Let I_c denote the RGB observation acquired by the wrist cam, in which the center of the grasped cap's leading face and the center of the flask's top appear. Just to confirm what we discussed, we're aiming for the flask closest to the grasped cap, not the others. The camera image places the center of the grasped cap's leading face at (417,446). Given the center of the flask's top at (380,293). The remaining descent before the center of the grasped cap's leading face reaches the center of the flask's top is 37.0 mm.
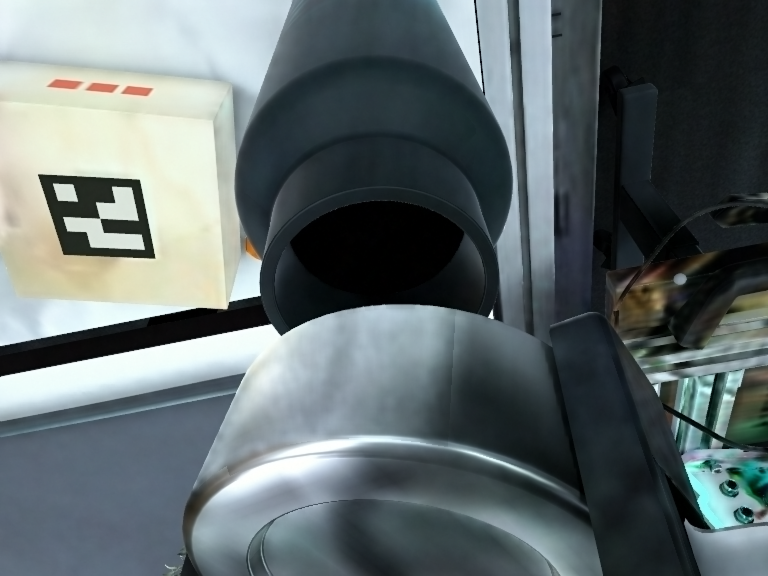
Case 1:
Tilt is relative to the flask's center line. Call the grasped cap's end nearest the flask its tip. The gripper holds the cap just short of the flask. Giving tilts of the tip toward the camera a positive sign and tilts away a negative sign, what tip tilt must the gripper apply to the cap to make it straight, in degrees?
+2°
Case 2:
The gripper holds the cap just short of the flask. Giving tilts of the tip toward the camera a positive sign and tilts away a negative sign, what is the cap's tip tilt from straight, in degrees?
-2°
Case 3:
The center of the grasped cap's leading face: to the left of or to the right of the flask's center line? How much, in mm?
4.2 mm right
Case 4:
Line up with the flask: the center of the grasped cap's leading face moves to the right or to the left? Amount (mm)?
4.2 mm left
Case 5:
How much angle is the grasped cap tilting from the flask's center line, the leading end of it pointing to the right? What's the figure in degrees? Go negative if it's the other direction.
10
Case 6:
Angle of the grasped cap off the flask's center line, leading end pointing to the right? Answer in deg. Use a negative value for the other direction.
10
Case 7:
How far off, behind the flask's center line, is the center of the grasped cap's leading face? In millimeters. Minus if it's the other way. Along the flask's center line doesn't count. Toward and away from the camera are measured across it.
0.5
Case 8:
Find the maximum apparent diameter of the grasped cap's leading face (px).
378
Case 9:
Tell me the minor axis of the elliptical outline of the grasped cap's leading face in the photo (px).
240
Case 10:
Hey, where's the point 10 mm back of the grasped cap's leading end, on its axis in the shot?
(411,504)
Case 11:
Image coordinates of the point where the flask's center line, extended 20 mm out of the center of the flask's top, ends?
(385,365)
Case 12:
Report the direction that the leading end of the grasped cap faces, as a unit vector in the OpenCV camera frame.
[0.14, -0.60, 0.79]
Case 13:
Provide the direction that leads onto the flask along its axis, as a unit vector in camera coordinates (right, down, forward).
[-0.04, -0.62, 0.78]
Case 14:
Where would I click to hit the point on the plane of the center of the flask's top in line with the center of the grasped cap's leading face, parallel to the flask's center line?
(401,293)
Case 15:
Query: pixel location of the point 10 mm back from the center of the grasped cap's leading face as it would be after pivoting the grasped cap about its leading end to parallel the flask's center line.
(424,506)
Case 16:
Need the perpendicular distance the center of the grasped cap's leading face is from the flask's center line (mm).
4.2
